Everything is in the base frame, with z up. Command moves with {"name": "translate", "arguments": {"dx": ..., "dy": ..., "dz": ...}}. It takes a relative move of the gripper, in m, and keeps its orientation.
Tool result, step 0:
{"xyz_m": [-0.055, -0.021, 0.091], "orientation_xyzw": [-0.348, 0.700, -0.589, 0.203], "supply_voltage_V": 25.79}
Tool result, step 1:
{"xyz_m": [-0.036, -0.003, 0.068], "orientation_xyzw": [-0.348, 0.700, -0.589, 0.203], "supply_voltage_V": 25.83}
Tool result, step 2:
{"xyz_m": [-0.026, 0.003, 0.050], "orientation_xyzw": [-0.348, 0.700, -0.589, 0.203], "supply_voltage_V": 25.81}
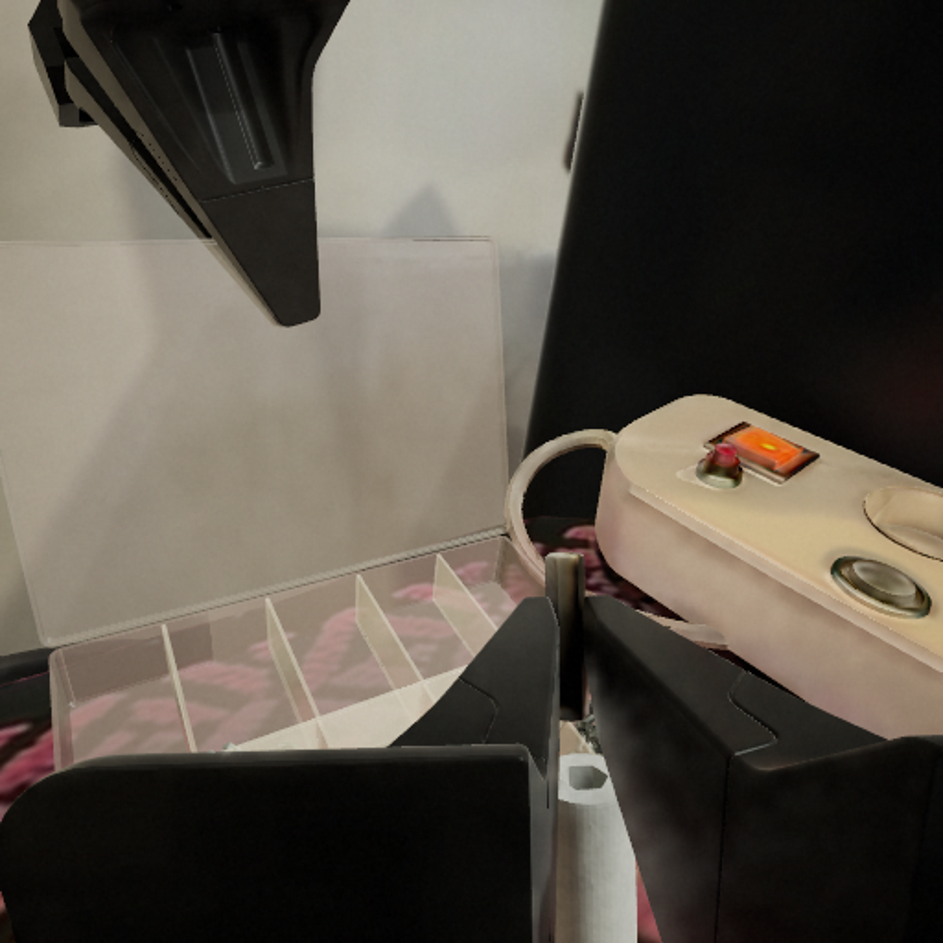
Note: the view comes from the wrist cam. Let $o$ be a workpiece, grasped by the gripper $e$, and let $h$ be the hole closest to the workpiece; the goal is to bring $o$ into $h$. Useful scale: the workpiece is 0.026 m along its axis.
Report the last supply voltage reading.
25.81 V

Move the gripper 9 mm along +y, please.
{"name": "translate", "arguments": {"dx": 0.000, "dy": 0.009, "dz": 0.000}}
